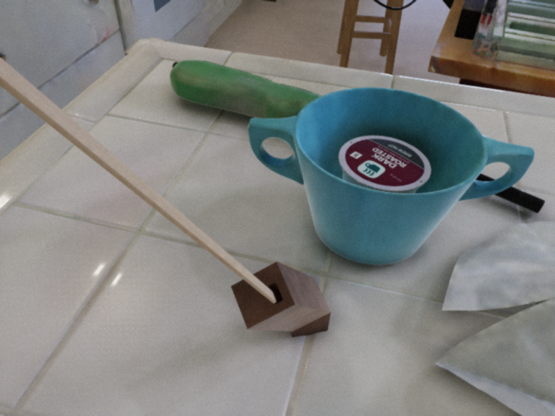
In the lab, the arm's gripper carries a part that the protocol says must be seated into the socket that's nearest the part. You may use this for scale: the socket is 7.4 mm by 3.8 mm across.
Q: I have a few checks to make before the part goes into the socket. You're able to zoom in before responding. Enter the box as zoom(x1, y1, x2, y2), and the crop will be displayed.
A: zoom(230, 250, 330, 350)
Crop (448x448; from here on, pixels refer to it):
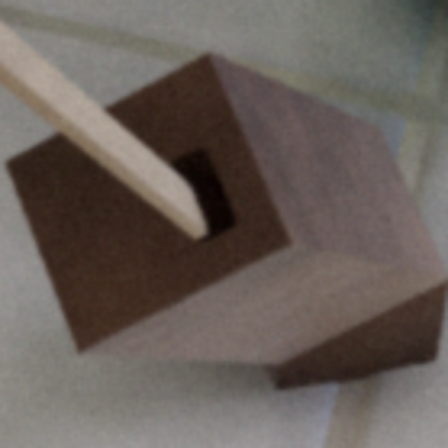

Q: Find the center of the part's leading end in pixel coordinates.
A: [192, 211]

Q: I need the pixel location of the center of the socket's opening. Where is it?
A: [201, 194]

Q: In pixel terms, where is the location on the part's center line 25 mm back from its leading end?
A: [73, 112]

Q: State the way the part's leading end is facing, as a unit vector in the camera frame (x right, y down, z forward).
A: [0.31, 0.43, 0.85]

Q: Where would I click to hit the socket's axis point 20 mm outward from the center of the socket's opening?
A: [108, 170]

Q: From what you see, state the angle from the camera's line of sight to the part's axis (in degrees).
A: 24°

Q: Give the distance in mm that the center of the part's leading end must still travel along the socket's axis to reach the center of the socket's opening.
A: 12.2 mm

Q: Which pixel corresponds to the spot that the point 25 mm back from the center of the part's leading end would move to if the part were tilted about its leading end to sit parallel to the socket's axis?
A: [59, 180]

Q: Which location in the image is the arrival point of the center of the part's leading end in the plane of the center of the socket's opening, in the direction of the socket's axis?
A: [244, 224]

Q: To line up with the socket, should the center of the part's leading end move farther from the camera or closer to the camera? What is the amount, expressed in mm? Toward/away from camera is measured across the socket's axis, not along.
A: farther, 4.3 mm

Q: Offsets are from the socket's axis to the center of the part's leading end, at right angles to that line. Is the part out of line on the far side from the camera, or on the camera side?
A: On the camera side, 4.3 mm.

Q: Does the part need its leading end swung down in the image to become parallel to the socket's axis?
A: no

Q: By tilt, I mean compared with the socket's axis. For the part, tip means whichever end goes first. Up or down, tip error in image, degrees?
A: Down 10°

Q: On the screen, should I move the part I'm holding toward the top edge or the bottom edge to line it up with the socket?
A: top
